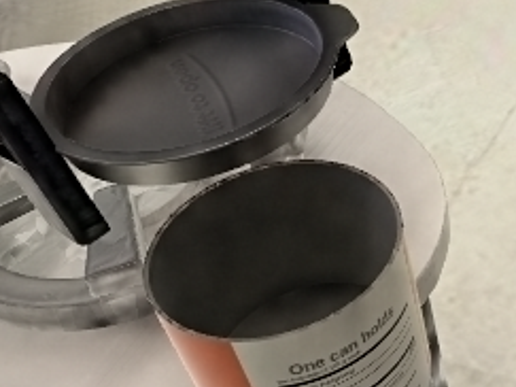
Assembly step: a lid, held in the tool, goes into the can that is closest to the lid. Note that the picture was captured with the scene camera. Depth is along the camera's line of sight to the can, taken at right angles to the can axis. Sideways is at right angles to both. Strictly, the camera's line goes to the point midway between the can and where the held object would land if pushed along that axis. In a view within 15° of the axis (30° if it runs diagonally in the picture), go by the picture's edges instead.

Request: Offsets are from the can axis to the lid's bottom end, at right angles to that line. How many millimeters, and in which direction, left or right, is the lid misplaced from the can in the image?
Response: 4.3 mm, left
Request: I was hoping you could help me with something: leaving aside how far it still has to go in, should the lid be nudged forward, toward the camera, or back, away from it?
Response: forward
